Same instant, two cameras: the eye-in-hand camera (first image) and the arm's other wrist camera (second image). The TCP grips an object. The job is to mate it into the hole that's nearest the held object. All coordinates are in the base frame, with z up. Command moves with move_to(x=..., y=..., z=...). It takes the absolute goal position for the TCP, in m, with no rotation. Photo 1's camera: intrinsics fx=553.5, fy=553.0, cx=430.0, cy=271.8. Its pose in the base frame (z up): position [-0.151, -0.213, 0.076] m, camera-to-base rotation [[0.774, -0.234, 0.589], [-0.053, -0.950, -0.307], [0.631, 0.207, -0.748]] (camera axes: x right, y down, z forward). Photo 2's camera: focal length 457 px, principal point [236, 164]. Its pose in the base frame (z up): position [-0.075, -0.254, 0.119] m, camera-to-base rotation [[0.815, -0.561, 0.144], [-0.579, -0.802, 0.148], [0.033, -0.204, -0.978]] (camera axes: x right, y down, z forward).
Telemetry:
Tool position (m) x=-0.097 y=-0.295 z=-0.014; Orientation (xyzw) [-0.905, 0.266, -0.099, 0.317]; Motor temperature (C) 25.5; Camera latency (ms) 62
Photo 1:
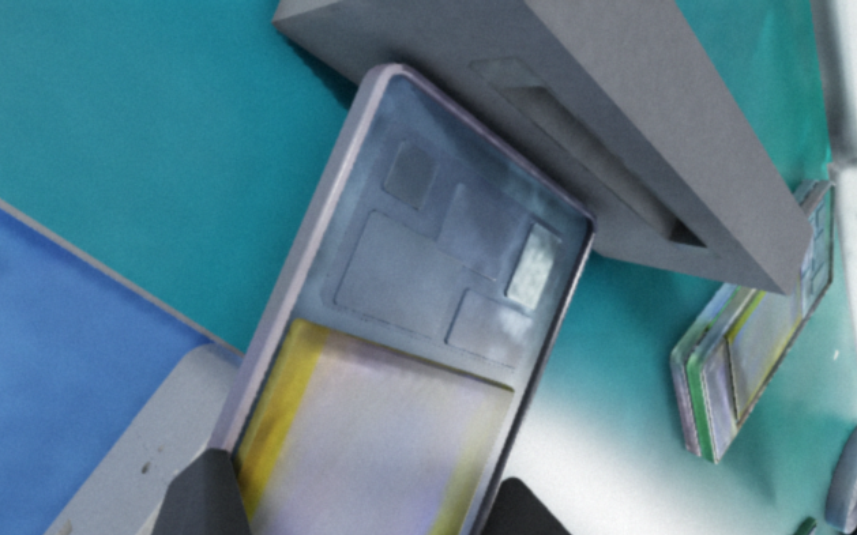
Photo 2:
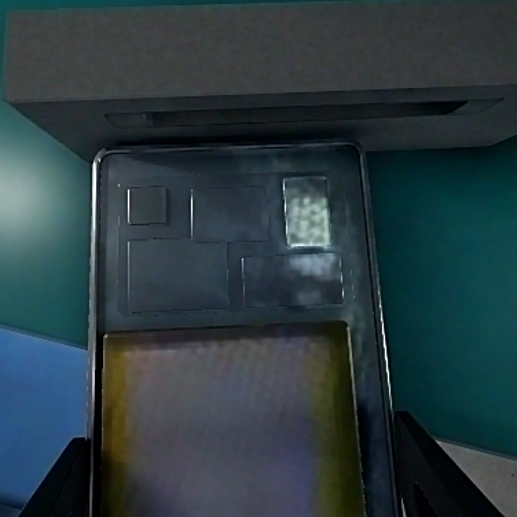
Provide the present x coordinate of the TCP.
-0.097 m
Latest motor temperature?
25.5 C
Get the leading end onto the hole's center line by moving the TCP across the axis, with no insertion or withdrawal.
move_to(x=-0.081, y=-0.305, z=0.005)
